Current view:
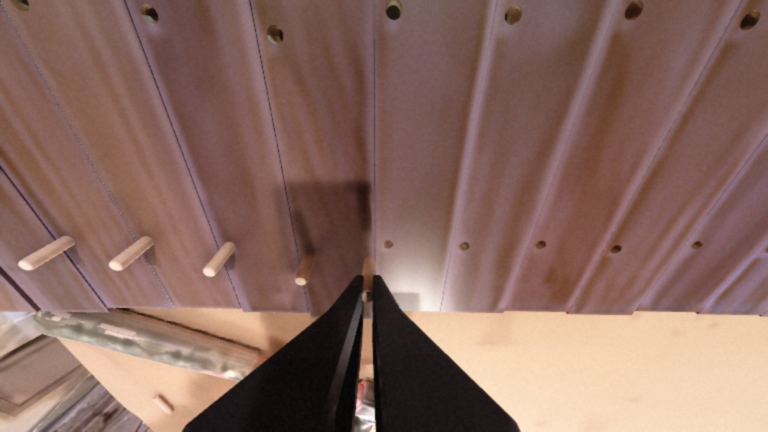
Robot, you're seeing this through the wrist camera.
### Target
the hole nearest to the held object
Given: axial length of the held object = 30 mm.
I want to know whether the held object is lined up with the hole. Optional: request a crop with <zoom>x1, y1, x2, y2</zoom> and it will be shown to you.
<zoom>310, 210, 420, 320</zoom>
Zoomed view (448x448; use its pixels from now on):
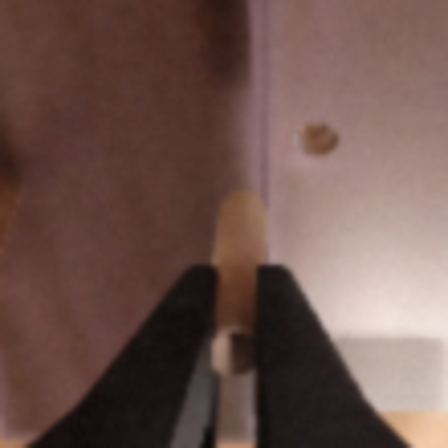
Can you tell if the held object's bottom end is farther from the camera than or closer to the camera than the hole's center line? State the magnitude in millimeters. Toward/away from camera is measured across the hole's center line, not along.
Farther, 3.3 mm
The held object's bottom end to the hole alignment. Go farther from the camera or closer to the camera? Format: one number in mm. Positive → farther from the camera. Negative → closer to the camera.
-3.3
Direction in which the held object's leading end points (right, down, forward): [-0.02, -0.28, 0.96]
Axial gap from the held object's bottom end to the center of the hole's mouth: 9.6 mm
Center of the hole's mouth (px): (316, 139)
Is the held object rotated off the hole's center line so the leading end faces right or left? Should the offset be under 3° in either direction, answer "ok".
ok
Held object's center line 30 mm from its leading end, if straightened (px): (227, 418)
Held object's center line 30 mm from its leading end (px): (234, 354)
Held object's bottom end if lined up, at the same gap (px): (316, 189)
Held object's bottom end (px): (243, 209)
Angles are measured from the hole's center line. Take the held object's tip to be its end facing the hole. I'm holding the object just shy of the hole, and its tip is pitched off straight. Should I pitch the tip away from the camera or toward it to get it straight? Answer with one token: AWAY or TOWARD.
TOWARD
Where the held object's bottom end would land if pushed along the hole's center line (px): (246, 158)
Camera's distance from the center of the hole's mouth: 13.7 cm
